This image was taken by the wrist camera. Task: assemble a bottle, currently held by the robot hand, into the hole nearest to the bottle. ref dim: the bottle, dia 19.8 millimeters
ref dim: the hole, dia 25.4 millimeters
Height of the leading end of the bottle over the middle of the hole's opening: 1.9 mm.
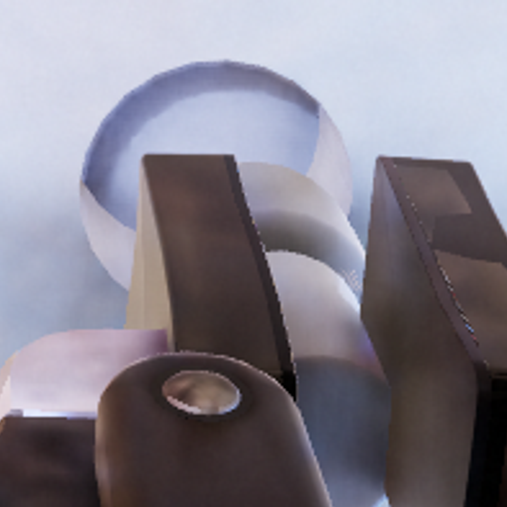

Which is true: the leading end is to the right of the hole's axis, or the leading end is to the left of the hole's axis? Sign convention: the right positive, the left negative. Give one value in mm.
0.7
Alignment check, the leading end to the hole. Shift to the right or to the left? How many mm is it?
Left, 0.7 mm
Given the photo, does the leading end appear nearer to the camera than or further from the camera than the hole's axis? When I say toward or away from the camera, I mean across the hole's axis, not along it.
Further
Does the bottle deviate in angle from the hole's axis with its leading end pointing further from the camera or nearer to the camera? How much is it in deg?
Further, 1.4°
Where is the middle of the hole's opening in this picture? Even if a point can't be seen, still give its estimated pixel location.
(215, 191)
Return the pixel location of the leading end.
(246, 259)
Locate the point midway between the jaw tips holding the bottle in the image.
(296, 267)
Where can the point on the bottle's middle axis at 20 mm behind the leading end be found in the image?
(275, 339)
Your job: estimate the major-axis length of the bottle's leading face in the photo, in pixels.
215 px
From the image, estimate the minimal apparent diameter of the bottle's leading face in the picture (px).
201 px
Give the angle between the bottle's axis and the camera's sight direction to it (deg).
20.8°
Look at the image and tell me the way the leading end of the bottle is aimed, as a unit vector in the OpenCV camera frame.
[-0.01, -0.23, 0.97]
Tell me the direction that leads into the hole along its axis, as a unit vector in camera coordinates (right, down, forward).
[-0.01, -0.26, 0.97]
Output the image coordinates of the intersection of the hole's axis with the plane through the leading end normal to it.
(218, 198)
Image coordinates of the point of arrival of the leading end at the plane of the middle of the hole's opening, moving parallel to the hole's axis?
(244, 251)
